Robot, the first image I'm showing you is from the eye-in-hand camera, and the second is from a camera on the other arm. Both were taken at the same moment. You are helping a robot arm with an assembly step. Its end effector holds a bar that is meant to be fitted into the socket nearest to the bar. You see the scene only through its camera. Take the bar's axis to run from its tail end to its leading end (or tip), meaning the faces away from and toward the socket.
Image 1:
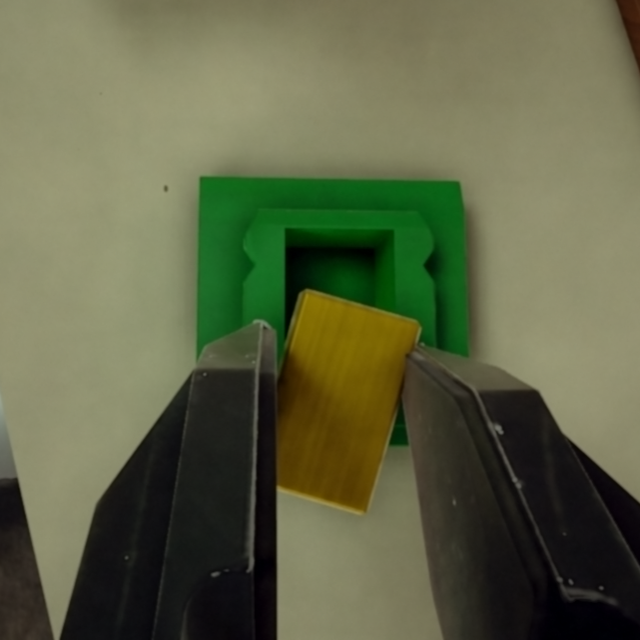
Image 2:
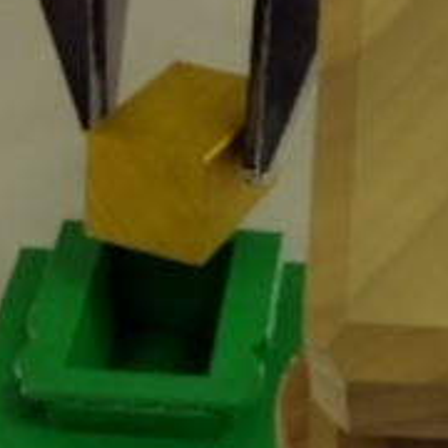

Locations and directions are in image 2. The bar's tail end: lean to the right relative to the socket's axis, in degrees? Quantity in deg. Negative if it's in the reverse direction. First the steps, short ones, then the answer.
Leading end at (185,210)
10 mm back along its center line: (187,137)
If it were straight, that would be at (180,142)
The difference has a component of 7.7 px to the right
At about 8.13 px/mm, that's 7.7 / 8.13 = 0.9 mm
Its tail end leans asin(0.9 / 10) = 5° that way, so its leading end points to the left
So: +5
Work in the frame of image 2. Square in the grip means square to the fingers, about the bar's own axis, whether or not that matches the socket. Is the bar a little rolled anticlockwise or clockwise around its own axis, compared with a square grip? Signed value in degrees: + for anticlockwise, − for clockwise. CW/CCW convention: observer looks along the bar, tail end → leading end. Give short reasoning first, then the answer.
Across its leading end, its midline runs from (128,196) to (243,225)
Square in the fingers, that would run from (123,203) to (247,218)
So it's rolled about 16° clockwise
So: -16
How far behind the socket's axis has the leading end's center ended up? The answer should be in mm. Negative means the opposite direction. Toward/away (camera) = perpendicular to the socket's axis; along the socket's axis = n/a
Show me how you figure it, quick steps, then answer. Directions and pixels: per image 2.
Leading end at (185,210), socket at (153,302)
Gap along the axis ≈ 6.1 mm
Pushed straight in, it lands at (187,249)
Its miss has a component of 50.1 px away from the viewer
Scale that way ≈ 4.71 px/mm
Offset = 50.1 / 4.71 = 10.6 mm
So: +10.6
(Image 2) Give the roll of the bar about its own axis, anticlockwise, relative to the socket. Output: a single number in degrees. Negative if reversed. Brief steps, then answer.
Across its leading end, its midline runs from (128,196) to (243,225)
Matched to the socket, that would run from (122,203) to (247,218)
So it's rolled about 16° clockwise
So: -16
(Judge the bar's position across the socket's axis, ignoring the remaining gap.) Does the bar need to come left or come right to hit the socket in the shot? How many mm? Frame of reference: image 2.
Left, 4.8 mm
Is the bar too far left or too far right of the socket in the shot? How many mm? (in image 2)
Right, 4.8 mm
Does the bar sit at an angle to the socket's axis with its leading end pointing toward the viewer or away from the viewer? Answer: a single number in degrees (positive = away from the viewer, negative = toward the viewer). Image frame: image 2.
-7
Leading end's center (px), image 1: (328,388)
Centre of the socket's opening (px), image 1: (340,315)
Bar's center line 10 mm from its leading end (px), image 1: (333,398)
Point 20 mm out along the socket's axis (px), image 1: (362,300)
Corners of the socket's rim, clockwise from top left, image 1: (283,227), (395,228), (398,405), (283,405)
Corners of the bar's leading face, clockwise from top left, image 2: (81,238), (170,157), (279,185), (202,270)
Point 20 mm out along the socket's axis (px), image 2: (141,164)
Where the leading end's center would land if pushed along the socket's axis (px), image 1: (323,389)
